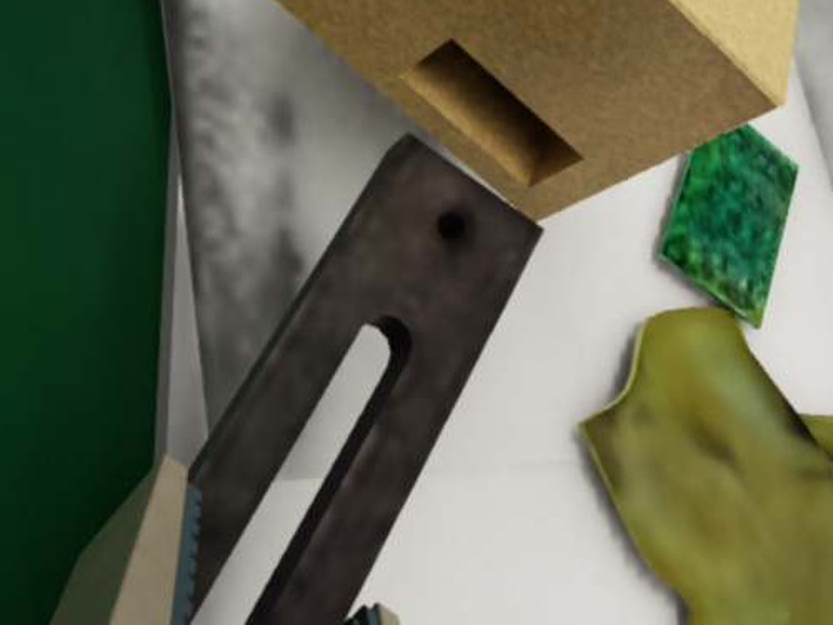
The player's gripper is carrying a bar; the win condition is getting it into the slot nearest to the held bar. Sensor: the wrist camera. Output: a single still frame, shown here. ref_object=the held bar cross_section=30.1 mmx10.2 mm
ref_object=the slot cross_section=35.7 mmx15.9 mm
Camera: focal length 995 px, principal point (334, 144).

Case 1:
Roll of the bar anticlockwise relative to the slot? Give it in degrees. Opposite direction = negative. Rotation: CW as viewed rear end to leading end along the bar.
10

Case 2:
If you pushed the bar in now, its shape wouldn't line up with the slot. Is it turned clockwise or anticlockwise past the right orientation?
It's turned anticlockwise past it.

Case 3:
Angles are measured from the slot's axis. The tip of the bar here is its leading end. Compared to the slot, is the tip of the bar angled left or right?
Right.

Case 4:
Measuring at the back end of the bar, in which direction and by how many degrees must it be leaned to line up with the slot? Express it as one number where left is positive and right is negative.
-7°

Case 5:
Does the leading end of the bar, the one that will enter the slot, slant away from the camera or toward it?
toward

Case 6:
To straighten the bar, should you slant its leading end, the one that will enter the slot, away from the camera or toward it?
away

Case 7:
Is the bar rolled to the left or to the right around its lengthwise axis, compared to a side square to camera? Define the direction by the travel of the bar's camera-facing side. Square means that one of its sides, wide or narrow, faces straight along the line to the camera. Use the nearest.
Right

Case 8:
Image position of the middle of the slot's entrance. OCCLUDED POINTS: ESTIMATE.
(491, 117)

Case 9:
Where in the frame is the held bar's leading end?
(464, 188)

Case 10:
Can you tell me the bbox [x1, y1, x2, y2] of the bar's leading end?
[387, 131, 544, 242]

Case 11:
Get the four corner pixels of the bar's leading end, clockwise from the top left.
(387, 150), (408, 131), (544, 229), (517, 242)

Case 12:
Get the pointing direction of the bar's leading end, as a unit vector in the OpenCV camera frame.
[0.49, -0.75, 0.43]

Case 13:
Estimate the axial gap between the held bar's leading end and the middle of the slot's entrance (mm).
19.6

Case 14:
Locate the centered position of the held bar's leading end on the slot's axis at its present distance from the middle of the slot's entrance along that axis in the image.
(462, 188)

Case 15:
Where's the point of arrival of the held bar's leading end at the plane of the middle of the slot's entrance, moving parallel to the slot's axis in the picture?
(493, 117)
